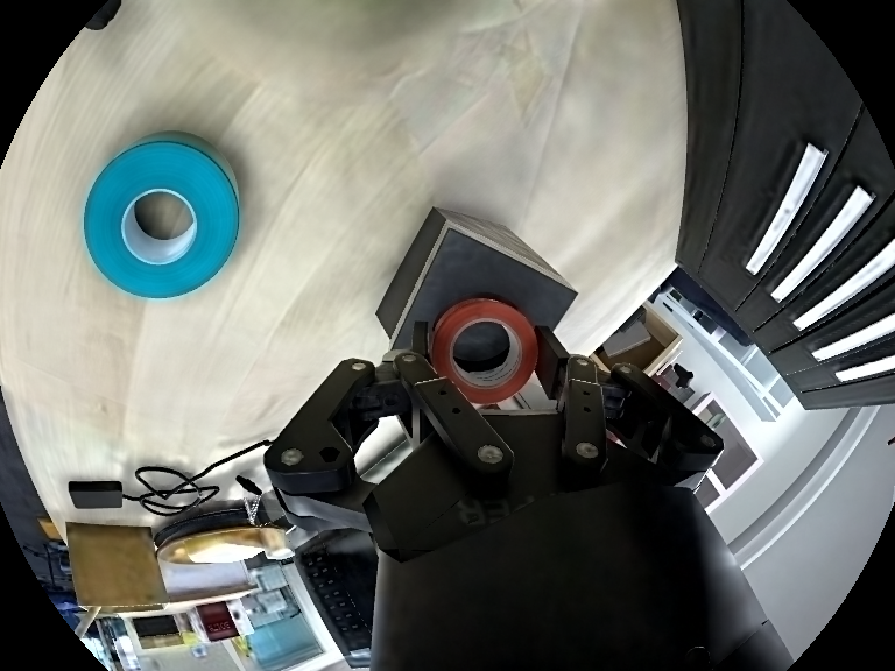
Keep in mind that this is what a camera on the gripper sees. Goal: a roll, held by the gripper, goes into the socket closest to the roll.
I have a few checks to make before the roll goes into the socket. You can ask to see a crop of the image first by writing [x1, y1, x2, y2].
[390, 260, 570, 440]
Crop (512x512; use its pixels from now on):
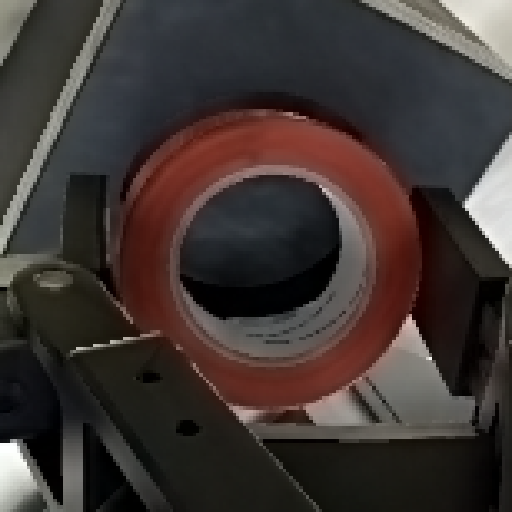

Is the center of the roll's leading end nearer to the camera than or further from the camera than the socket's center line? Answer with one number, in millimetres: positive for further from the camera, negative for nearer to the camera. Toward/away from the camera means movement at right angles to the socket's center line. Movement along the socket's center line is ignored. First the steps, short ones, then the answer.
Leading end at (257, 244), socket at (253, 211)
Gap along the axis ≈ 13.9 mm
Pushed straight in, it lands at (248, 208)
Its miss has a component of 4.6 px nearer to the camera
Scale that way ≈ 4.22 px/mm
Offset = 4.6 / 4.22 = 1.1 mm
So: -1.1

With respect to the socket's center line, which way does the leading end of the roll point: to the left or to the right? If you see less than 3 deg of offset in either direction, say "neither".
Left

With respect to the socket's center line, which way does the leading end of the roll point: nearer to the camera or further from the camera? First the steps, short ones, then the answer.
If it were straight, the roll would be seen about 33° from end-on
It's seen about 14° from end-on
Its back end leans 33 - 14 = 19° nearer to the camera, so its leading end points further from the camera
So: Further

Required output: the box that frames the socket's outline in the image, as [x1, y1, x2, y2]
[120, 91, 382, 317]

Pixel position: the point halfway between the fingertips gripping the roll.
(261, 222)

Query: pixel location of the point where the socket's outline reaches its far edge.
(278, 314)

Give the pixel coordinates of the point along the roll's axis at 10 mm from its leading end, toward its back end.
(264, 255)

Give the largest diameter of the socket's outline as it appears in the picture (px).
264

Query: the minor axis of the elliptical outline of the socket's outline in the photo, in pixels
224

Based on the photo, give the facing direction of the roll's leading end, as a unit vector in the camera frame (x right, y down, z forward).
[-0.05, -0.17, 0.98]

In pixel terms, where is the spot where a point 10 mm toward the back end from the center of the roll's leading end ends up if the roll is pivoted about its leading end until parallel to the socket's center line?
(264, 273)

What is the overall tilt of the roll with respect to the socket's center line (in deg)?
20
